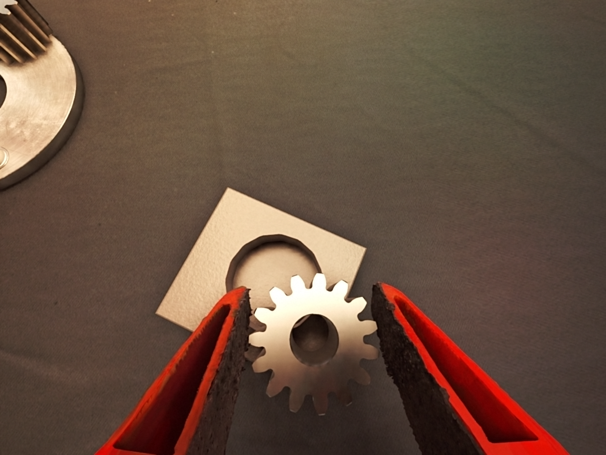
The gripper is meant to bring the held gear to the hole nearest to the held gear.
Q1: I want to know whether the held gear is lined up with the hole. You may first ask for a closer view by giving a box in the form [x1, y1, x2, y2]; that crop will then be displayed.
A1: [100, 95, 460, 455]
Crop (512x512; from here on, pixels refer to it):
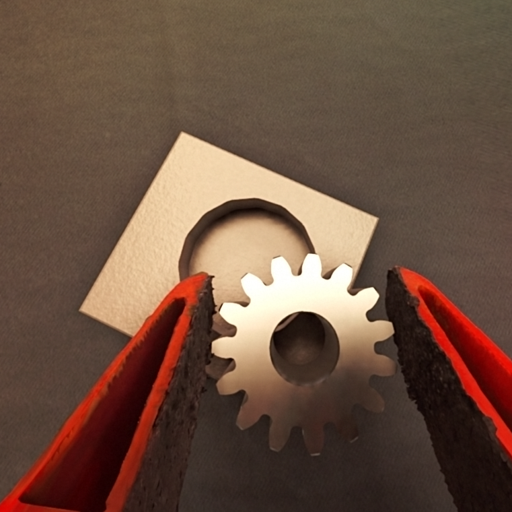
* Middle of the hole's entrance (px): (247,264)
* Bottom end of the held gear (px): (299,335)
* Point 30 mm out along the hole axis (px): (238,256)
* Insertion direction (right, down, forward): [-0.03, 0.26, 0.96]
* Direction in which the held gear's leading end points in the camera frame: [-0.02, 0.27, 0.96]
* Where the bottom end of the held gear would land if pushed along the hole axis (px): (297,333)

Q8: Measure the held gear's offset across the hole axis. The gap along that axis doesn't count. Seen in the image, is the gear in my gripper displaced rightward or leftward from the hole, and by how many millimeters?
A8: Rightward, 15.8 mm

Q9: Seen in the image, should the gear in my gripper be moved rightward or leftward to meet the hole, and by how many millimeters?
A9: Leftward, 15.8 mm

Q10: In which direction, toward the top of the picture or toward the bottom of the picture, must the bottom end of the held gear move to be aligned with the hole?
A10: Up

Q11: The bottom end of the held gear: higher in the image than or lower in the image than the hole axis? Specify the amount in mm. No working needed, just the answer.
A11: 20.6 mm lower
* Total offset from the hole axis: 25.9 mm
